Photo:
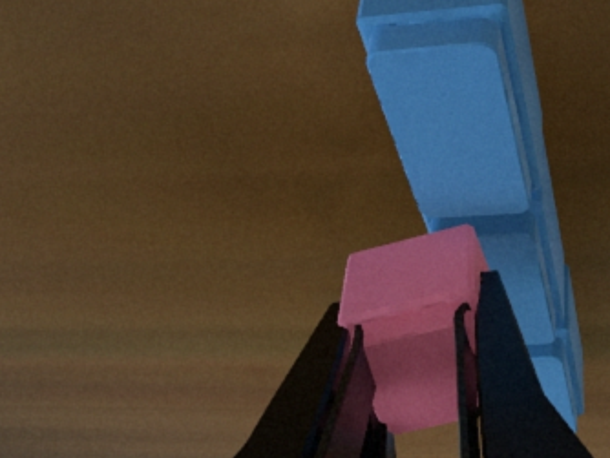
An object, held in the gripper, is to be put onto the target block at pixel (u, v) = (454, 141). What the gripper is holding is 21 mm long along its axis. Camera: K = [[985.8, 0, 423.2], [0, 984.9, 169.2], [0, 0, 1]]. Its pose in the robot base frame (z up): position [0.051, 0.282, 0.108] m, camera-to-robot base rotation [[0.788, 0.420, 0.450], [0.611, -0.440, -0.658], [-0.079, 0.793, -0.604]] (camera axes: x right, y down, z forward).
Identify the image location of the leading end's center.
[429, 288]

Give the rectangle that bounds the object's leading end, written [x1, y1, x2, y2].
[345, 221, 509, 349]

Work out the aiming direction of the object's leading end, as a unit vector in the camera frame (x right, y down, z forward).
[0.03, -0.52, 0.85]

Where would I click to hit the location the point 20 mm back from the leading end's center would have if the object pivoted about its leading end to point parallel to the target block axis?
[418, 409]

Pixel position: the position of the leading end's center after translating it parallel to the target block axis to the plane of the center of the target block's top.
[433, 237]

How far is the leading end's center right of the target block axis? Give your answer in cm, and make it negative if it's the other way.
-0.20

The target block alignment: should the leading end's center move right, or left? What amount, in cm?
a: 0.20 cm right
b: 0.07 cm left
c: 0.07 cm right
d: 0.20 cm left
a

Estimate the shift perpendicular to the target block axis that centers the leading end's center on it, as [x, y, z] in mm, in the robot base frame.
[-13.0, 21.3, 0.0]

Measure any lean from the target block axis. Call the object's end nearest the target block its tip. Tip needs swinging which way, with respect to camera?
Toward the camera.

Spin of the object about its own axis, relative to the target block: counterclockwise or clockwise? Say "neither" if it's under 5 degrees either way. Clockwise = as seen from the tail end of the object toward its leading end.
Counterclockwise

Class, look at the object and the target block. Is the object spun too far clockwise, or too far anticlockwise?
anticlockwise

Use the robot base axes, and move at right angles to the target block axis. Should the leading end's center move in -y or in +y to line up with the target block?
+y

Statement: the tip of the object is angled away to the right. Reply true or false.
false

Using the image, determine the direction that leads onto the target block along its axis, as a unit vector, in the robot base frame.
[0.00, 0.00, -1.00]

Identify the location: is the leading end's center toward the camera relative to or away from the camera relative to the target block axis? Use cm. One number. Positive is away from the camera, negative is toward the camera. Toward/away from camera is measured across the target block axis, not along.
+2.49

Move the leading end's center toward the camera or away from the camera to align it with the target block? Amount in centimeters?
Toward, 2.49 cm

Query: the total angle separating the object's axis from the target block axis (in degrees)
22 degrees
